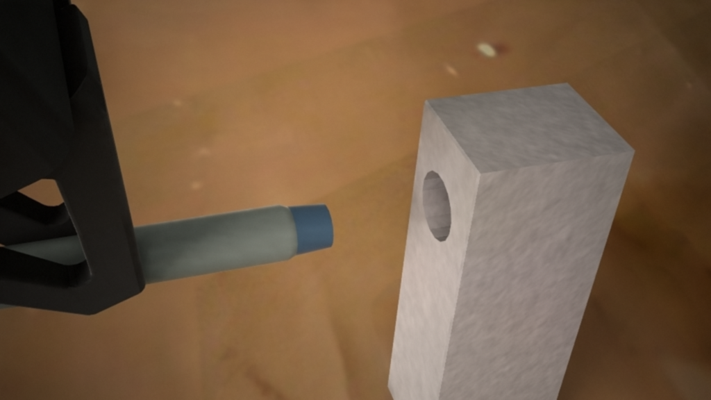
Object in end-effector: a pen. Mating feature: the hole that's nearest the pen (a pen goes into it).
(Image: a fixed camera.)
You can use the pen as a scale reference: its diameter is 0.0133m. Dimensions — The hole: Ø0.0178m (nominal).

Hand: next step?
It's lined up and straight, so guide it straight in.
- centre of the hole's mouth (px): (436, 206)
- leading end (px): (326, 225)
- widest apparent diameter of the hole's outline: 71 px
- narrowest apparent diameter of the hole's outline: 26 px
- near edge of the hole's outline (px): (450, 204)
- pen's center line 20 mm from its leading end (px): (244, 238)
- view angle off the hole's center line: 68.3 degrees
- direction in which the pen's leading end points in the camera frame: [0.94, -0.14, 0.32]
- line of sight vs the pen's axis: 73.8 degrees
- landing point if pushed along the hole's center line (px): (437, 207)
